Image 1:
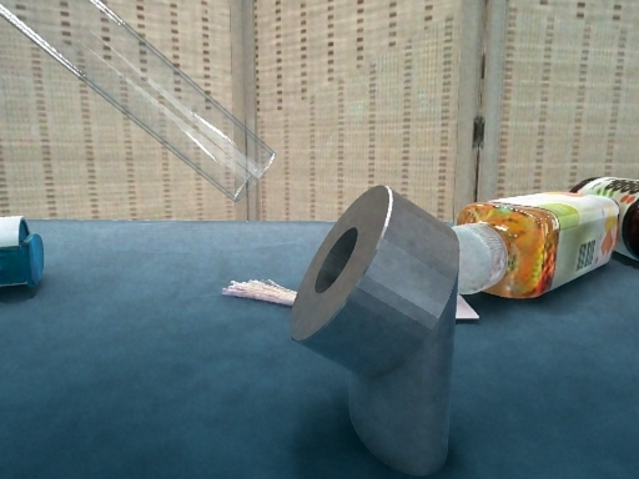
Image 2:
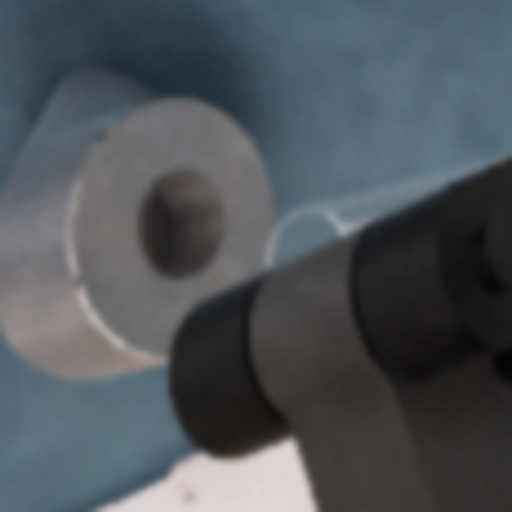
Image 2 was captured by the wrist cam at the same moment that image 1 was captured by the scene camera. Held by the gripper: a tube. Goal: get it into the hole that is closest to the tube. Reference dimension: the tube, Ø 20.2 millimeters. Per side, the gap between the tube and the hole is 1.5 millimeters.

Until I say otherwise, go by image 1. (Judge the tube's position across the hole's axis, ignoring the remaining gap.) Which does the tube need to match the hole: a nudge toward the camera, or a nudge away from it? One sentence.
It needs a nudge toward the camera.

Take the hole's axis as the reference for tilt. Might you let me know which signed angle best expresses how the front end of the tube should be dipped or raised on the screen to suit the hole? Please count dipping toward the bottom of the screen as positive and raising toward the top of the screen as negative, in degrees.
-8°

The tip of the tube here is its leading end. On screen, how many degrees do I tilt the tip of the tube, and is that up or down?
8°, up

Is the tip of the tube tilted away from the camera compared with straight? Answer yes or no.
yes

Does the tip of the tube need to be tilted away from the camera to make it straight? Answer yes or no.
no

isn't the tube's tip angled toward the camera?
no

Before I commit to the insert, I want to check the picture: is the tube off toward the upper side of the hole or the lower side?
It's off toward the upper side in the picture.

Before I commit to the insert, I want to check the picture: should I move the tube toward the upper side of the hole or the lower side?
Move it toward the lower side in the picture.
